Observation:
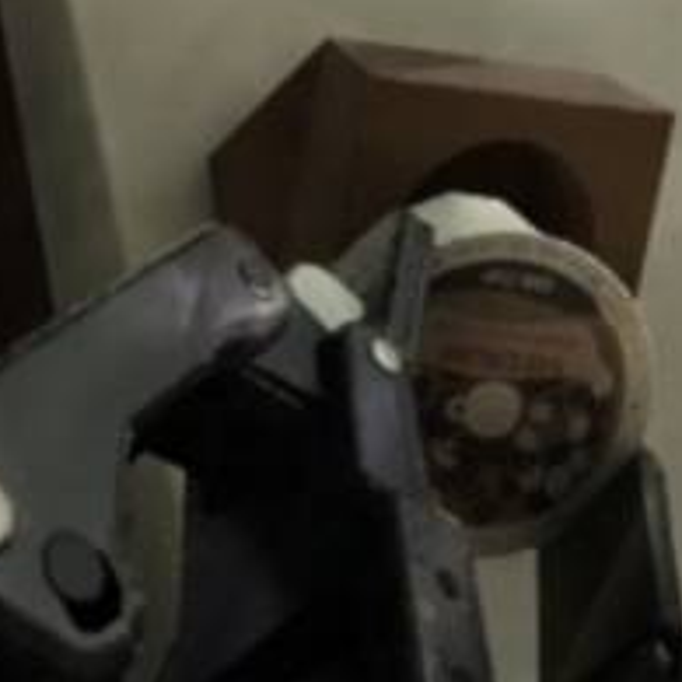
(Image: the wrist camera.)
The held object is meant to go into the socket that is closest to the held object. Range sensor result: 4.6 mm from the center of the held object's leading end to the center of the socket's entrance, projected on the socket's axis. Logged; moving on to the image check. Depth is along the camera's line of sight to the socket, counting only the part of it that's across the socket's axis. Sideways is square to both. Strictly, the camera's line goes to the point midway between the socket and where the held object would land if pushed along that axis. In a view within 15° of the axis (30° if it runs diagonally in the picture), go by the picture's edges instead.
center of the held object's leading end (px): (455, 288)
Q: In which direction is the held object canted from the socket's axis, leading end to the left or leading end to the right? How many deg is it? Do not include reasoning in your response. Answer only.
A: right, 6.9 degrees
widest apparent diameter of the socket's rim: 229 px
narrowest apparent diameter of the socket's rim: 193 px
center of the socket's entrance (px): (495, 248)
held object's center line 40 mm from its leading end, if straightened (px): (540, 390)
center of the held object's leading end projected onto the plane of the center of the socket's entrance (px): (447, 278)
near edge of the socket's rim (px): (428, 173)
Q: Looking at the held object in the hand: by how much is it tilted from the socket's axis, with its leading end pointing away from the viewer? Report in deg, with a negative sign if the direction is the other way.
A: +10.6
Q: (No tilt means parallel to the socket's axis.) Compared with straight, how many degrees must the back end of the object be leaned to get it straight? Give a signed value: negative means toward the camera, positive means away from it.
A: +10.6°
